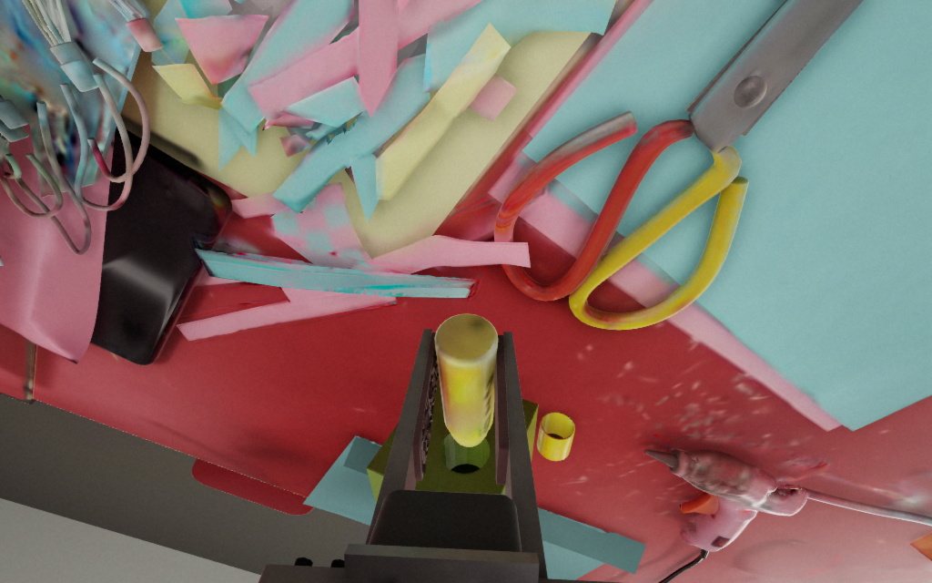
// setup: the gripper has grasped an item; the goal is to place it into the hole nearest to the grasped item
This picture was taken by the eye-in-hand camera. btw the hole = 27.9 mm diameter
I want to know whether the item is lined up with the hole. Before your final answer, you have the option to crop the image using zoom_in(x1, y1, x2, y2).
zoom_in(340, 260, 610, 530)
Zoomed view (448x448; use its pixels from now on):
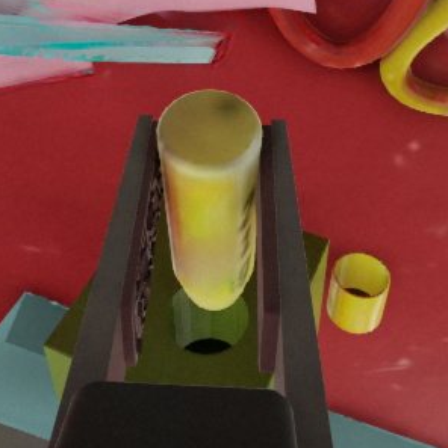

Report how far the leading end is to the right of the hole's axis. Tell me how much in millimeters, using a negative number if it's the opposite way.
2.7

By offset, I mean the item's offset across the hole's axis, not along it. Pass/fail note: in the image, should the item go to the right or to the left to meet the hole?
To the left

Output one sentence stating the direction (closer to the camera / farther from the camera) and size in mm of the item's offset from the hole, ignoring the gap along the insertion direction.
The item is 4.5 mm closer to the camera.

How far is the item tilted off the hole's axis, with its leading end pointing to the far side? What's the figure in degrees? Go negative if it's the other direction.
11

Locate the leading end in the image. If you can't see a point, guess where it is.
[214, 283]

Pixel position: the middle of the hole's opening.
[206, 315]

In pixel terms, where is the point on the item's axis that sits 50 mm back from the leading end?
[211, 200]

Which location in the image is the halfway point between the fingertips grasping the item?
[211, 151]

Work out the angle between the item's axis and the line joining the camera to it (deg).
24 deg

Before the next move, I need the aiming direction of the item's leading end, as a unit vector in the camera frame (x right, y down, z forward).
[0.02, 0.67, 0.74]

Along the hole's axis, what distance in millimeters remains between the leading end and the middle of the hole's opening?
23.7 mm

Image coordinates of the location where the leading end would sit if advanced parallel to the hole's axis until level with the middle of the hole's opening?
[215, 327]
